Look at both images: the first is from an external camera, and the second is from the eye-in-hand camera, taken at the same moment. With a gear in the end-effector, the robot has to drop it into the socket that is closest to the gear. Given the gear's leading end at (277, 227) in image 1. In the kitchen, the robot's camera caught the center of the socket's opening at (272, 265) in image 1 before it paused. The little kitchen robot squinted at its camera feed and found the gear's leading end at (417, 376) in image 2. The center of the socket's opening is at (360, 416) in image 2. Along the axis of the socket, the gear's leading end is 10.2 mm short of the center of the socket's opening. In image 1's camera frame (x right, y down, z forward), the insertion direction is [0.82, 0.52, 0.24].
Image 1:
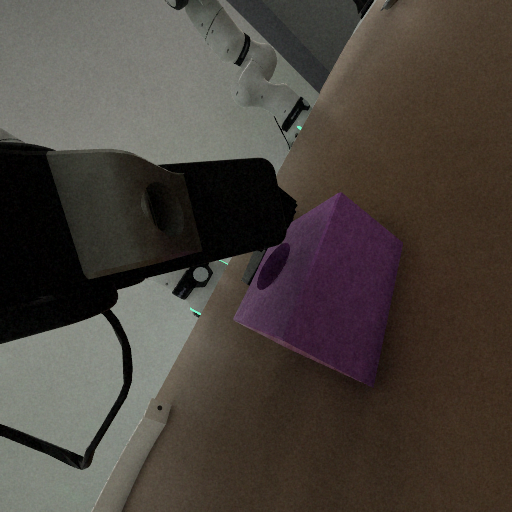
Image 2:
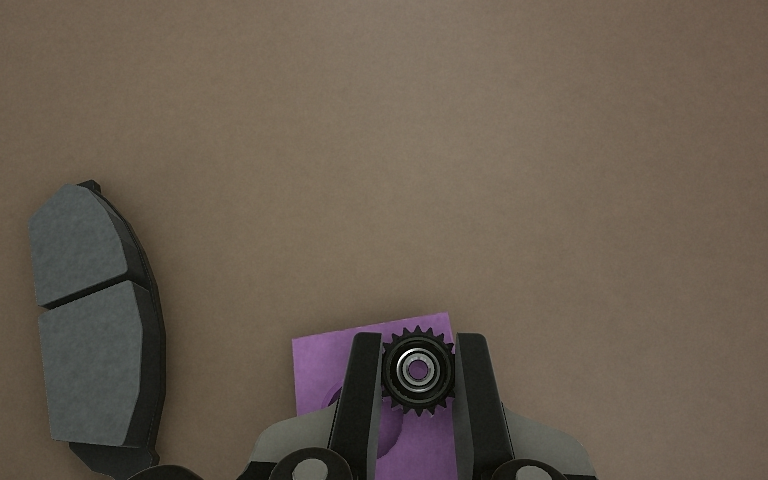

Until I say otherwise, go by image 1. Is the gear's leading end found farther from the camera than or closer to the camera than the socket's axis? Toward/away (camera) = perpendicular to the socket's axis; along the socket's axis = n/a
closer
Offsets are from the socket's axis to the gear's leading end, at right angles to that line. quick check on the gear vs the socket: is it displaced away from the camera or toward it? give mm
toward the camera, 12.2 mm
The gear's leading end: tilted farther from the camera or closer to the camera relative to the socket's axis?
farther
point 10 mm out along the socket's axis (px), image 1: (252, 252)
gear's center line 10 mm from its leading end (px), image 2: (418, 369)
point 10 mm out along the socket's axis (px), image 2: (354, 413)
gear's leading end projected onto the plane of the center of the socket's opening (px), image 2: (419, 382)
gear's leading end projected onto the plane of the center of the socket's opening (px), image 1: (301, 243)
